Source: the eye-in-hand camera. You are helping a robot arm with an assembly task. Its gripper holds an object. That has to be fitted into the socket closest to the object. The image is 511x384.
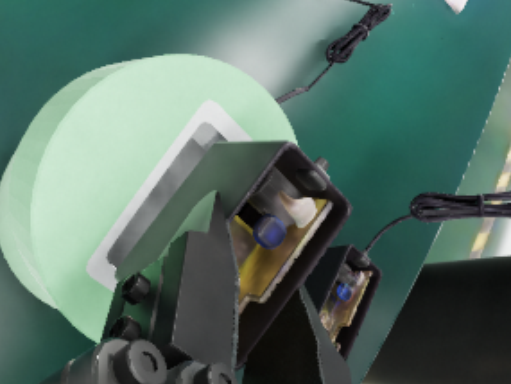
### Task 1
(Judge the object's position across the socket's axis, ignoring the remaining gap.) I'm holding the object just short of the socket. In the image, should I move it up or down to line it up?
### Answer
up
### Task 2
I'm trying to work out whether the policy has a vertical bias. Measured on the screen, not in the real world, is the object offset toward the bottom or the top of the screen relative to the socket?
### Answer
Bottom
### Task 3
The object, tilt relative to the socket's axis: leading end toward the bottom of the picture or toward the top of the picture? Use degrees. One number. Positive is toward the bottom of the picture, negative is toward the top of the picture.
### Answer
1.5
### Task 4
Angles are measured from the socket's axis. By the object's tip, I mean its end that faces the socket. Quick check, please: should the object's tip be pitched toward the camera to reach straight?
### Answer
Yes
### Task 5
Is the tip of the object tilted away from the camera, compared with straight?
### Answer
Yes
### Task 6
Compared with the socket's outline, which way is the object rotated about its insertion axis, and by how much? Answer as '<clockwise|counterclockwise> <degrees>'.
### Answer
clockwise 1.9
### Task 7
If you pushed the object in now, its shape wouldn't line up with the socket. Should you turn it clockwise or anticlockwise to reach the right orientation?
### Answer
Turn it anticlockwise.
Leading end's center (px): [196, 233]
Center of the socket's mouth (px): [186, 213]
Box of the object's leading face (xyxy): [109, 137, 275, 325]
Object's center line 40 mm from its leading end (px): [264, 258]
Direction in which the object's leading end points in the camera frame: [-0.40, -0.17, 0.90]
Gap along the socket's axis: 9 mm
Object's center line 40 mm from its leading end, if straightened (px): [283, 271]
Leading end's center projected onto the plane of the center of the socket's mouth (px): [180, 226]
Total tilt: 9.3 deg
